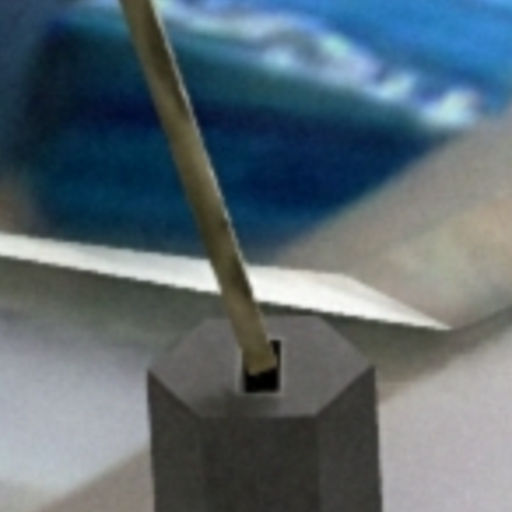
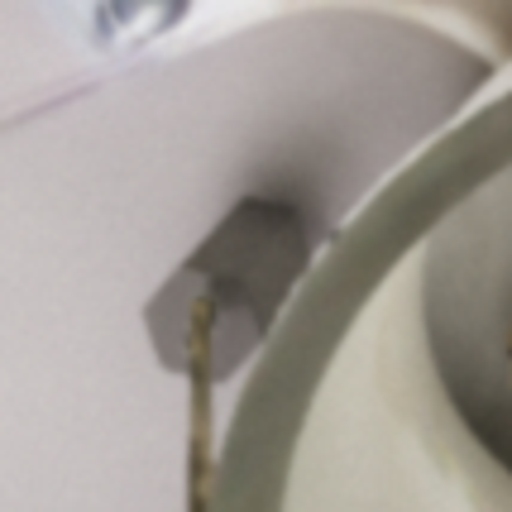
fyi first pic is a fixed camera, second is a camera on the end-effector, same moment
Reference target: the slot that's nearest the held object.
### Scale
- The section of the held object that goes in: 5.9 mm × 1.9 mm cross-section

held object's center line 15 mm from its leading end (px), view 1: [195, 172]
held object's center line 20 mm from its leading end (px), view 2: [199, 384]

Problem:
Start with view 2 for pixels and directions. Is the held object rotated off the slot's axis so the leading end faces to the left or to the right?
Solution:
left

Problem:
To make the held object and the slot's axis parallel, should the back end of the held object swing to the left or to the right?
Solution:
left

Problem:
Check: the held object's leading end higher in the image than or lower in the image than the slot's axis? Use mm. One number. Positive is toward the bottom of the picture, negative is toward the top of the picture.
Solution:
-3.0

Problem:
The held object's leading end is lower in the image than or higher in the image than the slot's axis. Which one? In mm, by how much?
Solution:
higher, 3.0 mm
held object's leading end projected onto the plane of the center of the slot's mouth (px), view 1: [264, 389]
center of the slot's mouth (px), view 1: [260, 366]
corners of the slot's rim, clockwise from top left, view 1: [241, 341], [281, 340], [279, 391], [239, 392]
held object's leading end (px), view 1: [262, 367]

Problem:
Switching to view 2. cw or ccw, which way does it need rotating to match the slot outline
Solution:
cw

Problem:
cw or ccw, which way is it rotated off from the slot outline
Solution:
ccw
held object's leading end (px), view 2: [200, 305]
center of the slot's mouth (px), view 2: [201, 325]

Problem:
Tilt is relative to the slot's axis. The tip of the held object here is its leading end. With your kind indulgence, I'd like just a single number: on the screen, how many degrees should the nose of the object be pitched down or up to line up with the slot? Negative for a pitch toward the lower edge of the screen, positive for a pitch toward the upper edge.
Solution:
-5°

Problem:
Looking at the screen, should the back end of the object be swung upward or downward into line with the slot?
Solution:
upward
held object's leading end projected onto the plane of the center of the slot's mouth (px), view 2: [203, 301]
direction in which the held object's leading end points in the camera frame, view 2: [-0.05, -0.24, 0.97]

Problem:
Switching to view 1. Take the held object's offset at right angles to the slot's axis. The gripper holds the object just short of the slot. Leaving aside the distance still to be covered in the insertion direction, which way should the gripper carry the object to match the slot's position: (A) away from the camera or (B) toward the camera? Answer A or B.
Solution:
A

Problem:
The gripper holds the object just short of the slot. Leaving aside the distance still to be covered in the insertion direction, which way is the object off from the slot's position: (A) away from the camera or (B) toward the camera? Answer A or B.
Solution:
B
